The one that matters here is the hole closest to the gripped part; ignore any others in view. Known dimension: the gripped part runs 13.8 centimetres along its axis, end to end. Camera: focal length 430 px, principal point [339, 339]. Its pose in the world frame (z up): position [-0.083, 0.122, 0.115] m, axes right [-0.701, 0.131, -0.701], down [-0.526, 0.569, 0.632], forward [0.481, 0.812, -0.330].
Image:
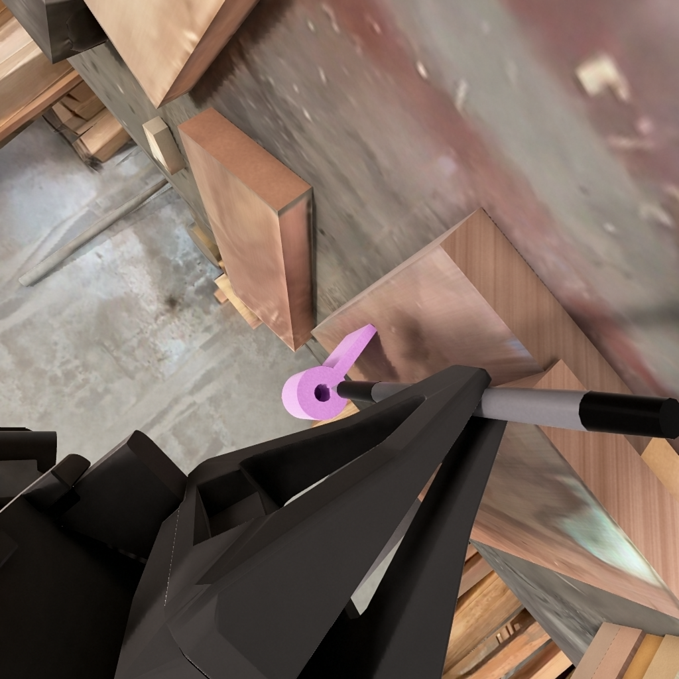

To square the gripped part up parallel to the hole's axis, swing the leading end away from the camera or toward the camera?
Away
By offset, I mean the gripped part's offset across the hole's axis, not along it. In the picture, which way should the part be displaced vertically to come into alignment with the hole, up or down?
Down
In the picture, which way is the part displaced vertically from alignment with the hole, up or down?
Up
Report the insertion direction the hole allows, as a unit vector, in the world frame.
[0.58, 0.81, 0.00]
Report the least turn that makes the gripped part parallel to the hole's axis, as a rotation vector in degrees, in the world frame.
[-1, 1, 7]
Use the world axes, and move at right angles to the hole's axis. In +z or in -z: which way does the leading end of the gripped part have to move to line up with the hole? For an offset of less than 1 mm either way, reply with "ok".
ok
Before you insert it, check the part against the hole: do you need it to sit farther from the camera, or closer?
Farther
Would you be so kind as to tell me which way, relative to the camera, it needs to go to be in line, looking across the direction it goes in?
Away from the camera
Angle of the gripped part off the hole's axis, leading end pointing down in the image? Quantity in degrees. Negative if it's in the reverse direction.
-5
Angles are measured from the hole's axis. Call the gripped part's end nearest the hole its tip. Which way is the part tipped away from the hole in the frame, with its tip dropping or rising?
rising
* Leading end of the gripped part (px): [332, 388]
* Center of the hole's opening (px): [323, 392]
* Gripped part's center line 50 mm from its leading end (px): [387, 393]
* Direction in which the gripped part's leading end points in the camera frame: [-0.39, 0.07, 0.92]
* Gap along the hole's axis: 19.1 mm
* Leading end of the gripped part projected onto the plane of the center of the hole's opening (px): [321, 390]
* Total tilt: 7 deg
